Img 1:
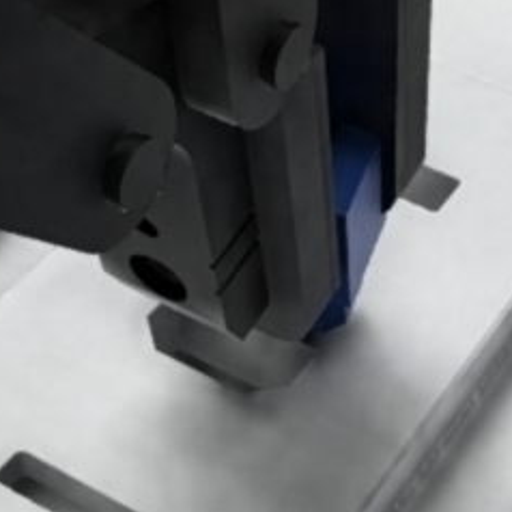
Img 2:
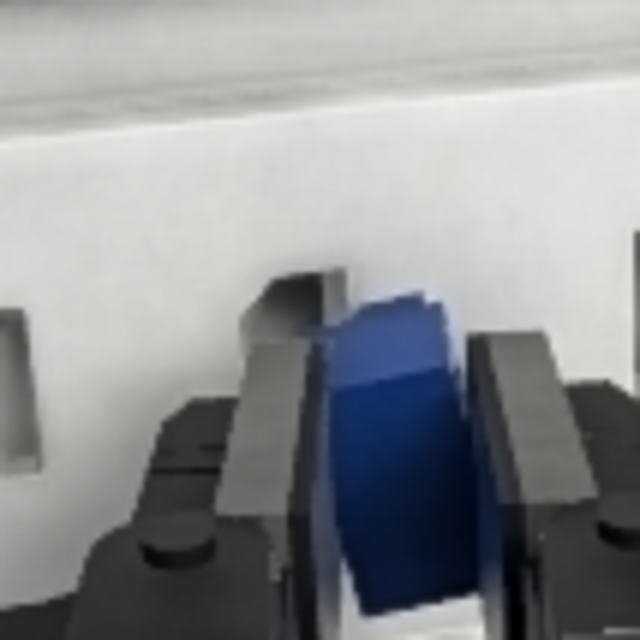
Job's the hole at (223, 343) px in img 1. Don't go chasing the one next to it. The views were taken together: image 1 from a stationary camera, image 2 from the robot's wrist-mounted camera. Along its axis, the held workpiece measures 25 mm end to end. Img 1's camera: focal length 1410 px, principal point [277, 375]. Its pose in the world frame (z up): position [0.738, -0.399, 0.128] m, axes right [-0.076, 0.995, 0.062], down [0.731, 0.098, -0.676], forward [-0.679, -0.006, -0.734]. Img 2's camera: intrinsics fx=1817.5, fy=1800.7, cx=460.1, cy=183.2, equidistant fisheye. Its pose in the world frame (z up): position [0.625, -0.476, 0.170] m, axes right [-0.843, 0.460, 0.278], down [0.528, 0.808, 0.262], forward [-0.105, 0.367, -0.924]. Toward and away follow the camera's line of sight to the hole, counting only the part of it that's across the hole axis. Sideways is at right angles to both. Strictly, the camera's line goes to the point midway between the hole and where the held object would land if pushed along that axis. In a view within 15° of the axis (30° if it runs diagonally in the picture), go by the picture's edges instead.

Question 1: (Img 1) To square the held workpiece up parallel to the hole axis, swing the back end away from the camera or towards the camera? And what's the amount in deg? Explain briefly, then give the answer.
If it were straight, the held workpiece would be seen about 46° from end-on
It's seen about 35° from end-on
Its back end leans 46 - 35 = 11° towards the camera, so its leading end points away from the camera
=> Away, 11 degrees
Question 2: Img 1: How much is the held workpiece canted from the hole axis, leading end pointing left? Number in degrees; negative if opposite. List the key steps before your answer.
Leading end at [282, 291]
10 mm back along its center line: [276, 238]
If it were straight, that would be at [288, 225]
The difference has a component of 11.2 px left
At about 9.21 px/mm, that's 11.2 / 9.21 = 1.2 mm
Its back end leans asin(1.2 / 10) = 7° that way, so its leading end points right
=> -7
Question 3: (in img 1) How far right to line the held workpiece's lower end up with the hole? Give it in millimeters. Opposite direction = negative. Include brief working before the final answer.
Leading end at [282, 291], hole at [223, 343]
Gap along the axis ≈ 1.5 mm
Pushed straight in, it lands at [282, 300]
Its miss has a component of 55.7 px right
Scale that way ≈ 8.84 px/mm
Offset = 55.7 / 8.84 = 6.3 mm
=> -6.3
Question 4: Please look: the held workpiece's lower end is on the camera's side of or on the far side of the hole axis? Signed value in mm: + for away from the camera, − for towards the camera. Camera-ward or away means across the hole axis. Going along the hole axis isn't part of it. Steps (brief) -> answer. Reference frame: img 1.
Img 1: leading end at [282, 291], hole at [223, 343]
Img 2: leading end at [399, 380], hole at [296, 369]
Let g be the gap along the axis, d the offset away from img 1's camera, and s the offset to the right in img 1
s ≈ 6.3 mm
In img 1 it looks 6.2 mm out along the axis: 0.69 g + 0.72 d - 0.02 s = 6.2
In img 2 it looks 8.0 mm across the axis (right is positive): 0.99 d + 0.1 s = 8.0
Solving: g = 1.4 mm, d = 7.4 mm
=> 7.4
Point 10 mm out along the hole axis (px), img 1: [226, 277]
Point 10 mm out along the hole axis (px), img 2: [318, 409]
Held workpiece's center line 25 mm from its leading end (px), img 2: [404, 493]
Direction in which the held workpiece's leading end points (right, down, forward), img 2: [-0.05, -0.27, 0.96]
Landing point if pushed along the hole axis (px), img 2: [395, 375]
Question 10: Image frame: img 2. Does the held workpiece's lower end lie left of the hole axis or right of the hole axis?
Right
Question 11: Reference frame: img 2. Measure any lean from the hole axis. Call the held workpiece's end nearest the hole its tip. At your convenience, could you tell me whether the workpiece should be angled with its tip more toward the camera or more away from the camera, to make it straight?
Toward
